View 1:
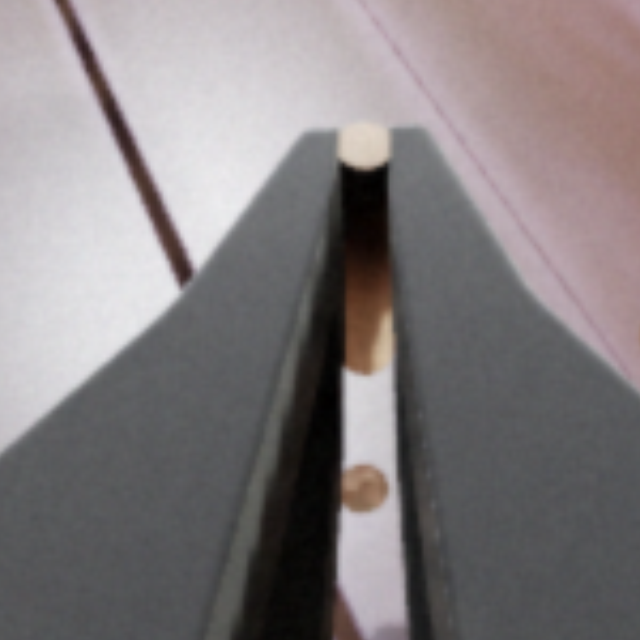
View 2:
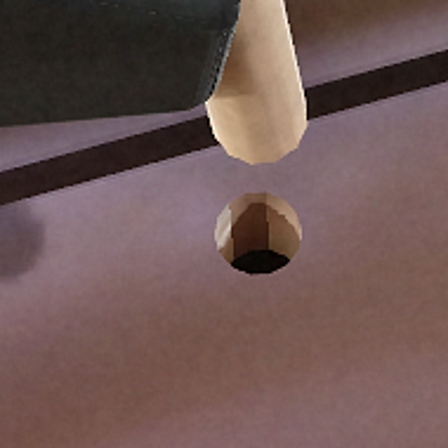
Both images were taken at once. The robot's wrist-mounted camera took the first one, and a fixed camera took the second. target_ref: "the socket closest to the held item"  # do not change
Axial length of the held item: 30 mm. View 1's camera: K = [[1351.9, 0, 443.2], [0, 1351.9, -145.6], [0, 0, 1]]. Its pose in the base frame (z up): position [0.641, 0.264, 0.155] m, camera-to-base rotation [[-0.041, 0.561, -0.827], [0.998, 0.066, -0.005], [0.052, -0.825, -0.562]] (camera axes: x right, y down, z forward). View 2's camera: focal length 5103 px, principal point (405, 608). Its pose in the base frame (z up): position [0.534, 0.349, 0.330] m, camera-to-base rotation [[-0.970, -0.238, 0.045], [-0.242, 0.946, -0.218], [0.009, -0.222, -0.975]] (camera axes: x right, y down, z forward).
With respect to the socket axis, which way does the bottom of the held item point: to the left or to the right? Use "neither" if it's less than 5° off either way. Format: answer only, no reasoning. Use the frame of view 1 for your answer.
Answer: neither
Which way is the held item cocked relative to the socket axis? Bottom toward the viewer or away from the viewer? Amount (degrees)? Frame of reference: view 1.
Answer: 4° away
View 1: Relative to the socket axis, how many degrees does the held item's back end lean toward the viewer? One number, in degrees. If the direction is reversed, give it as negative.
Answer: 4
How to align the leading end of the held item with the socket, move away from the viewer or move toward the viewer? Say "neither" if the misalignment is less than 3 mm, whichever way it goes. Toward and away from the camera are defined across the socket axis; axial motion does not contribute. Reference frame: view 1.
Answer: neither
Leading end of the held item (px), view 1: (365, 352)
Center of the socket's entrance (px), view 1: (362, 488)
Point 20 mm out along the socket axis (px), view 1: (366, 369)
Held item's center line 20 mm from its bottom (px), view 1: (364, 221)
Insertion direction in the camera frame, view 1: [-0.05, 0.83, 0.56]
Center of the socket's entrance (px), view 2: (258, 233)
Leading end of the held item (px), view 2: (260, 123)
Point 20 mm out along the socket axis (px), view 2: (251, 133)
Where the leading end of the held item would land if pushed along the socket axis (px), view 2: (267, 232)
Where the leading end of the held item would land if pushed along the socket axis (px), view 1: (361, 483)
